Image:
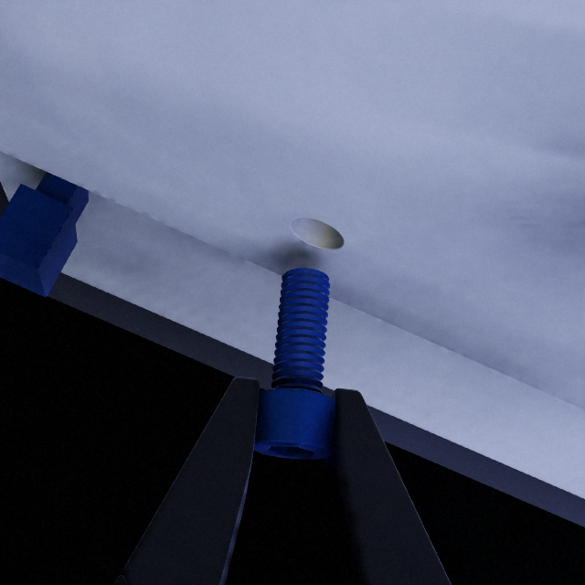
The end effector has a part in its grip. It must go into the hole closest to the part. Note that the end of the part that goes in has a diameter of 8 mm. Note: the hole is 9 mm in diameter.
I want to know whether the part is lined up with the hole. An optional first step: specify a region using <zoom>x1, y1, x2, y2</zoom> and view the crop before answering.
<zoom>120, 170, 470, 520</zoom>
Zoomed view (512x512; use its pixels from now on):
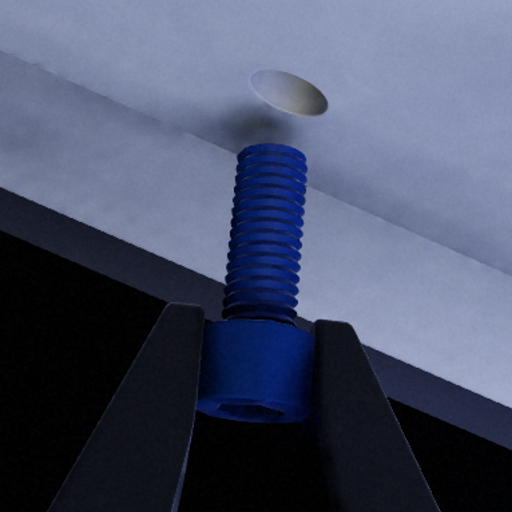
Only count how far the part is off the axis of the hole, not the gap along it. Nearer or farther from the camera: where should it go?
nearer
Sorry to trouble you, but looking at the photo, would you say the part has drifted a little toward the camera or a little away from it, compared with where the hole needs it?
away
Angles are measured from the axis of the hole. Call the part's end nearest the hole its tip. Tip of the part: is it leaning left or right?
Left.
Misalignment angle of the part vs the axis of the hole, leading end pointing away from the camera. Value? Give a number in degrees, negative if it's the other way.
3
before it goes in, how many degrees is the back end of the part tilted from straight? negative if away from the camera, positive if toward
+3°
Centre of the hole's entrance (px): (288, 94)
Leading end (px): (272, 158)
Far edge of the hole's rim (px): (281, 110)
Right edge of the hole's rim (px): (326, 109)
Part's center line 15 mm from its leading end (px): (261, 285)
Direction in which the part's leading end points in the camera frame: [0.09, -0.91, 0.39]
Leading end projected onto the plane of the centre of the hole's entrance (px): (290, 114)
